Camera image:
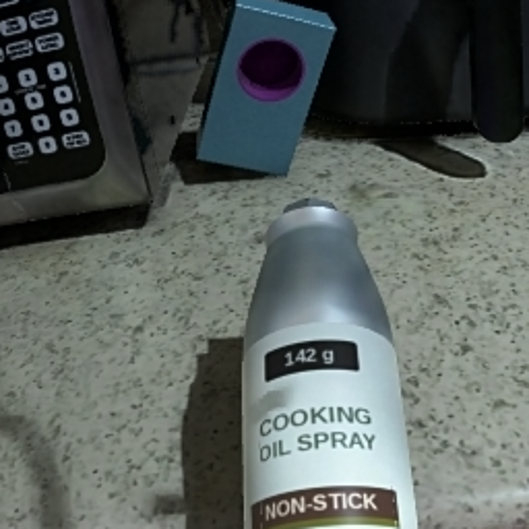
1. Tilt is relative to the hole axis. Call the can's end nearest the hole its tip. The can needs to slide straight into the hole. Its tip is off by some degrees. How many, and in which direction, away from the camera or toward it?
15 degrees, toward the camera.

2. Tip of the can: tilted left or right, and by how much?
Right by 7°

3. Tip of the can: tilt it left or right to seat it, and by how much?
Left by 7°

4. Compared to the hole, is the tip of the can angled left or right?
Right.

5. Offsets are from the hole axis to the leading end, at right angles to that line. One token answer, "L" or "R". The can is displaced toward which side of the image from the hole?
R

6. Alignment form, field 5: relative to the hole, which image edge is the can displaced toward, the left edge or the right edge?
Right edge

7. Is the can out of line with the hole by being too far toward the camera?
Yes

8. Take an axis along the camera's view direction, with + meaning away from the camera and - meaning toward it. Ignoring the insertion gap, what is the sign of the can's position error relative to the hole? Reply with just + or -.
-
